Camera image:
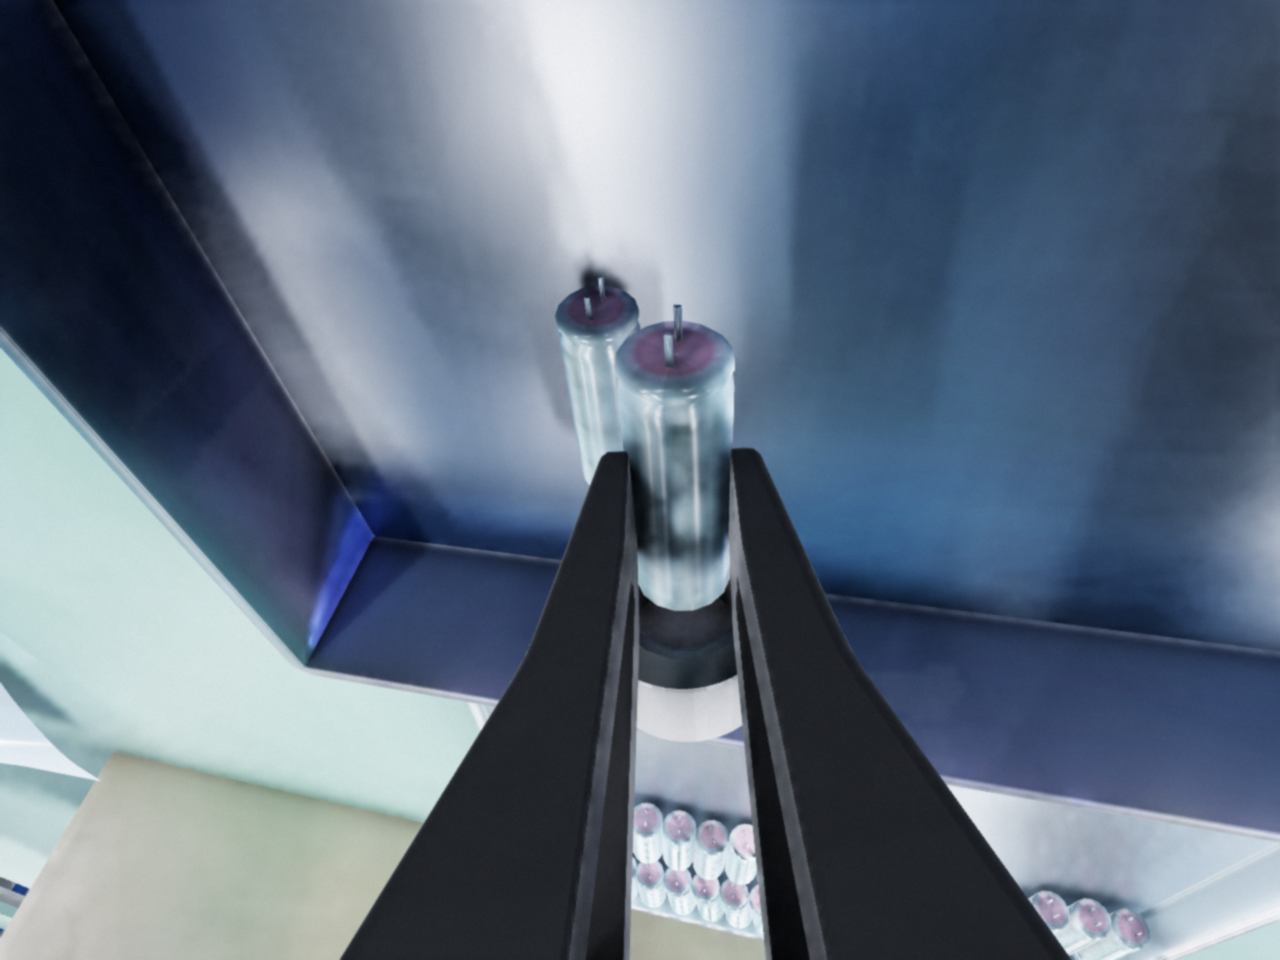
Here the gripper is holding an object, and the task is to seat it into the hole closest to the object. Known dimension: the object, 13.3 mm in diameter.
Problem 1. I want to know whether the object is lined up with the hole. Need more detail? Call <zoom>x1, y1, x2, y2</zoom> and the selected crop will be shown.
<zoom>400, 280, 820, 700</zoom>
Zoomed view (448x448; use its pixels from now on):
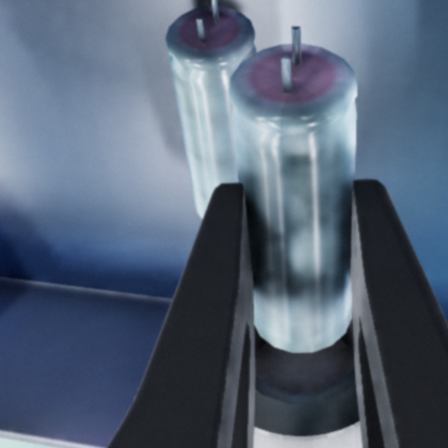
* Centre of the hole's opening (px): (301, 340)
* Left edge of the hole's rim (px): (241, 344)
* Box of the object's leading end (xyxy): [253, 279, 351, 356]
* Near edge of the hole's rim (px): (305, 394)
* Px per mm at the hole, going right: 7.3
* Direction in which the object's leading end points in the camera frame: [0.06, 0.70, 0.71]
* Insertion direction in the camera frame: [0.08, 0.64, 0.77]
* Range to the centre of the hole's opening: 12.3 cm
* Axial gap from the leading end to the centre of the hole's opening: 3 mm
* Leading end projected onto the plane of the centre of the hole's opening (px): (302, 326)
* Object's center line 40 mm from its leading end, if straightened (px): (286, 102)
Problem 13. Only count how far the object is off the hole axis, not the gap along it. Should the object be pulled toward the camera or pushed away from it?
pulled
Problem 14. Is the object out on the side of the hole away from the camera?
Yes
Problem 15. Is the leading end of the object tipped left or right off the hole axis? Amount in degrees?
Left, 1°
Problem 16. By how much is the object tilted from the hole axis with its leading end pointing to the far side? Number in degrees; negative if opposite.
-5
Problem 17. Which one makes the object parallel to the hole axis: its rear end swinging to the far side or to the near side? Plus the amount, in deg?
Near side, 5°
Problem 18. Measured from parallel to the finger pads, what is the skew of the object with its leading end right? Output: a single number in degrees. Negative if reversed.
0
